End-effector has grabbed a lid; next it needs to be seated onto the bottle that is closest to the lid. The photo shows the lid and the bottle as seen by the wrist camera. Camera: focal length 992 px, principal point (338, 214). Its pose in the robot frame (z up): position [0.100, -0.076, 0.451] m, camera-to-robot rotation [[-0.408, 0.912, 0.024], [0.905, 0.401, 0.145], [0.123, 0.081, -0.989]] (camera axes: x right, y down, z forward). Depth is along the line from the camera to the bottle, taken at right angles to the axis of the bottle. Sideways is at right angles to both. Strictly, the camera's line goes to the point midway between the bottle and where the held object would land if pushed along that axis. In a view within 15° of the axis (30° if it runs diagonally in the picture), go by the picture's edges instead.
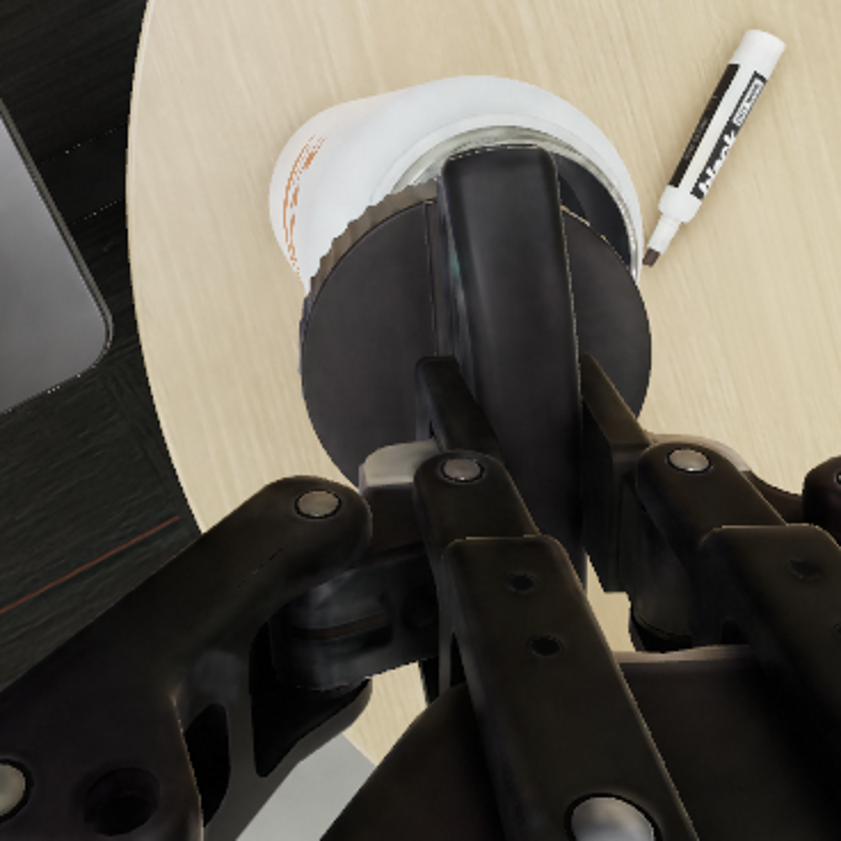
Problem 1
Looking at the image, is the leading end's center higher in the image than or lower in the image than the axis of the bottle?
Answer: lower

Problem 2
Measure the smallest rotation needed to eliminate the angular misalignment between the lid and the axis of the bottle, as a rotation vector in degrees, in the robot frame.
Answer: [-2, -7, 0]

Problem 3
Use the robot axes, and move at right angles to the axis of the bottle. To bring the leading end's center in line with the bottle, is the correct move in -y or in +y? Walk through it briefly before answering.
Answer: Move down in the image ≈ -19.4 mm, along [0.99, -0.12, 0.00]
Move away from the camera ≈ 9.2 mm, along [0.12, 0.99, 0.00]
y: -19.4 × -0.12 + 9.2 × 0.99 = 11.4 mm
=> +y

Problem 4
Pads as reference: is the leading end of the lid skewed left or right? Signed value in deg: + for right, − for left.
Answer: -1

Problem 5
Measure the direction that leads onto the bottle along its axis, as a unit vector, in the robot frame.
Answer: [0.00, 0.00, -1.00]

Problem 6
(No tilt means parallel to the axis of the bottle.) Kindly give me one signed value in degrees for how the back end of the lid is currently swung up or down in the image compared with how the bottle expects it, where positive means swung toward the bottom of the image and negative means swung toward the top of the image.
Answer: +7°

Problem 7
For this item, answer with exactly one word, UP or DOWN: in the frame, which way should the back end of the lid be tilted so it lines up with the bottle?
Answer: UP

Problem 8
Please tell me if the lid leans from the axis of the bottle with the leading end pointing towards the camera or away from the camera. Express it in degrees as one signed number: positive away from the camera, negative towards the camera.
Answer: 1

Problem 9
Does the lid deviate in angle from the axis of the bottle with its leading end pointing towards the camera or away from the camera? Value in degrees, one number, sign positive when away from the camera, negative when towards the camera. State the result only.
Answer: 1

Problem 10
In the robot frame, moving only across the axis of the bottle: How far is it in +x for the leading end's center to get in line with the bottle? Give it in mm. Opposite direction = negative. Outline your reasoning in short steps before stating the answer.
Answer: Move down in the image ≈ -19.4 mm, along [0.99, -0.12, 0.00]
Move away from the camera ≈ 9.2 mm, along [0.12, 0.99, 0.00]
x: -19.4 × 0.99 + 9.2 × 0.12 = -18.1 mm
=> -18.1

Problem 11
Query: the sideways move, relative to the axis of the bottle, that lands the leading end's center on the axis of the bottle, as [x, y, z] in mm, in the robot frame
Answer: [-18.2, 11.4, 0.0]

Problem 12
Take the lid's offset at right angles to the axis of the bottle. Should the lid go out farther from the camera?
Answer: Yes

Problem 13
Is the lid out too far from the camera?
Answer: No
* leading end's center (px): (459, 332)
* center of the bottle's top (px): (519, 265)
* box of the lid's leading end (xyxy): [299, 174, 617, 481]
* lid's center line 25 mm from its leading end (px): (481, 372)
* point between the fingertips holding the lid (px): (503, 406)
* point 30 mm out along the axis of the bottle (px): (565, 285)
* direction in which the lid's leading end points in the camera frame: [-0.04, -0.18, 0.98]
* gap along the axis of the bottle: 15.9 mm
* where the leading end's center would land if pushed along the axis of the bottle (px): (442, 318)
